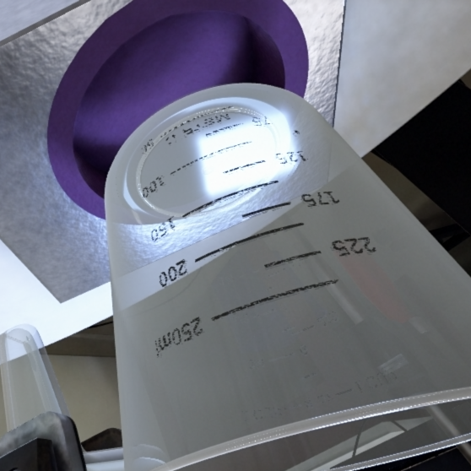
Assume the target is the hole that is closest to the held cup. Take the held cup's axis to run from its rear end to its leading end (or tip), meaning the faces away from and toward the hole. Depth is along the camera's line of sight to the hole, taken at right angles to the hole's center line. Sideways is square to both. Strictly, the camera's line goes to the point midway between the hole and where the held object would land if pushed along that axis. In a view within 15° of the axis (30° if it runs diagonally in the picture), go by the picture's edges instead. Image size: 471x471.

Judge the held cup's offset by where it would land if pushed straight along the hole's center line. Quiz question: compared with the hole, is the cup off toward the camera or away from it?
Away from it
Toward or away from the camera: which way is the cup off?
Away from the camera
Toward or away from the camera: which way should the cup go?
Toward the camera
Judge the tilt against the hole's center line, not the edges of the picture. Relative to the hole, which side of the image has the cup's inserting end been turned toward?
Right
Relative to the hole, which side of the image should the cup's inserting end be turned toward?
Left
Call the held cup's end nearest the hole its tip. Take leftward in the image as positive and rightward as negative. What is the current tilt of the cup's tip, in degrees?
-9°
